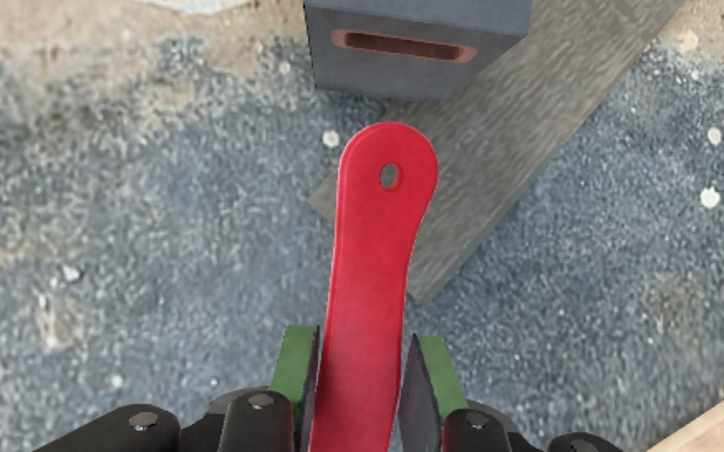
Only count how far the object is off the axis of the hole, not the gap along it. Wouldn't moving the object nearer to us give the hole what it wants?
No
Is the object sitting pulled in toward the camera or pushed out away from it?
Pulled in toward the camera, 2.8 mm.
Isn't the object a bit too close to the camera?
Yes
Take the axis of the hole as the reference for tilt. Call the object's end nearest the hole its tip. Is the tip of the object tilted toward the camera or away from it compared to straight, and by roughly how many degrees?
Toward the camera, 6°
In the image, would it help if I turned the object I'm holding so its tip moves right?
No
